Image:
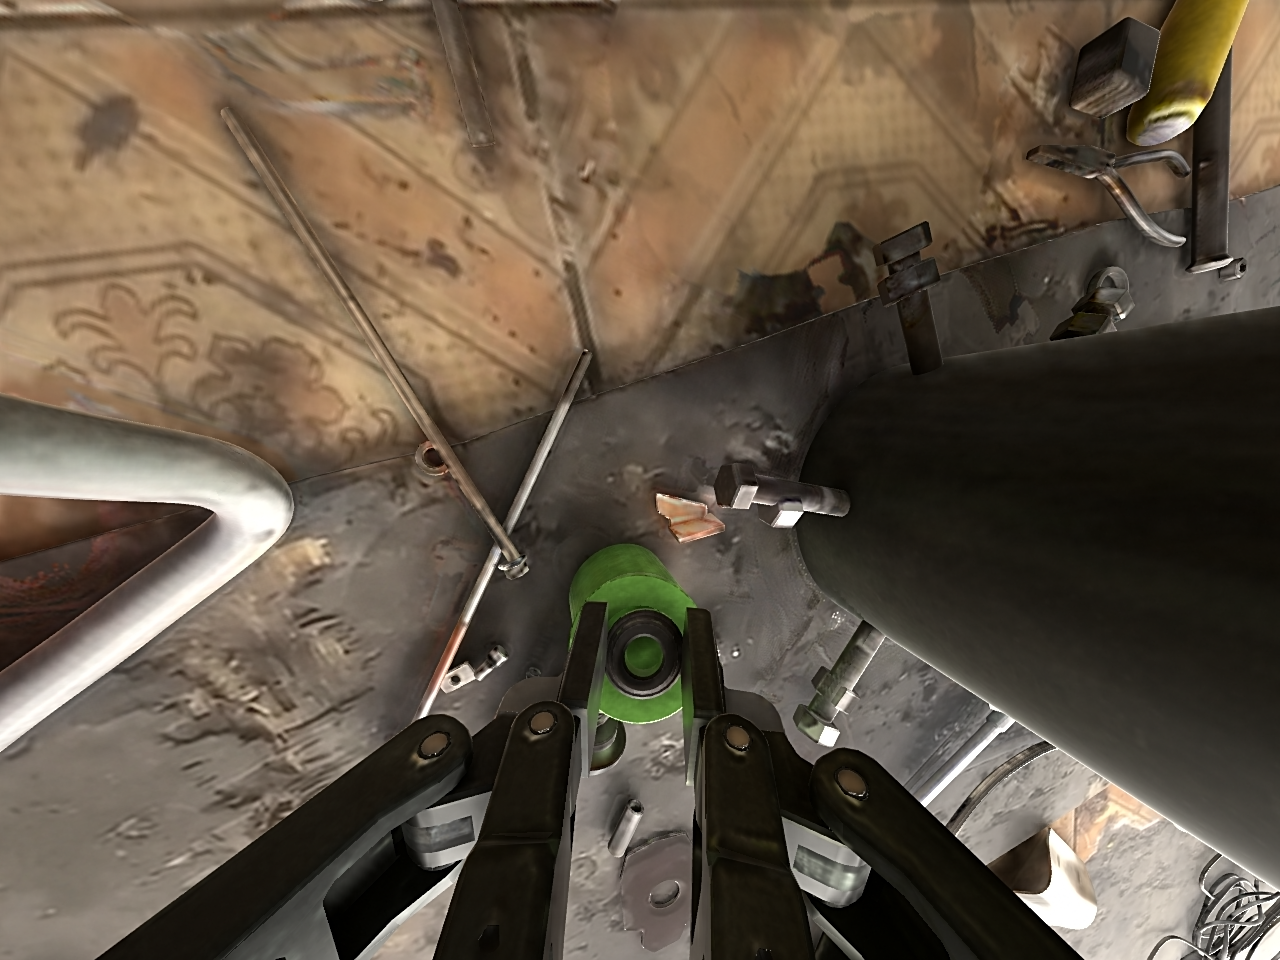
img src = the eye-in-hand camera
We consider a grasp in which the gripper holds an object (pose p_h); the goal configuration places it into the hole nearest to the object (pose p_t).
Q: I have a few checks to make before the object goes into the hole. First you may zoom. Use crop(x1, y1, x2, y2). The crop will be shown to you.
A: crop(560, 560, 710, 710)
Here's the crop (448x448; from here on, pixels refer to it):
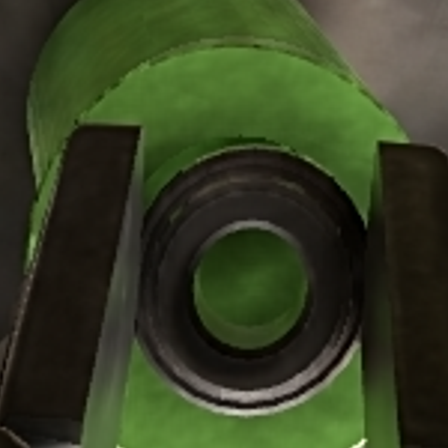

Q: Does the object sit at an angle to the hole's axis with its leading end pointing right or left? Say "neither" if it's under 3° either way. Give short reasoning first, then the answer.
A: Leading end at (250, 268)
10 mm back along its center line: (250, 288)
If it were straight, that would be at (249, 294)
The difference has a component of 0.2 px right
At about 10.32 px/mm, that's 0.2 / 10.32 = 0.0 mm
Its rear end leans asin(0.0 / 10) = 0° that way
Answer: neither

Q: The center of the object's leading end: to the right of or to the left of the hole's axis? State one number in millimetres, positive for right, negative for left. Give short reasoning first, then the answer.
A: Leading end at (250, 268), hole at (235, 260)
Gap along the axis ≈ 3.6 mm
Pushed straight in, it lands at (251, 260)
Its miss has a component of 16.0 px right
Scale that way ≈ 9.25 px/mm
Offset = 16.0 / 9.25 = 1.7 mm
Answer: 1.7

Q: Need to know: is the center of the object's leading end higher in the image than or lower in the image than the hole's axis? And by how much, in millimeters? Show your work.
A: Leading end at (250, 268), hole at (235, 260)
Gap along the axis ≈ 3.6 mm
Pushed straight in, it lands at (251, 260)
Its miss has a component of 0.0 px toward the bottom of the picture
Scale that way ≈ 9.78 px/mm
Offset = 0.0 / 9.78 = 0.0 mm
Answer: 0.0 mm
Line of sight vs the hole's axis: 13°
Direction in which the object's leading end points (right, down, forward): [0.02, 0.23, 0.97]
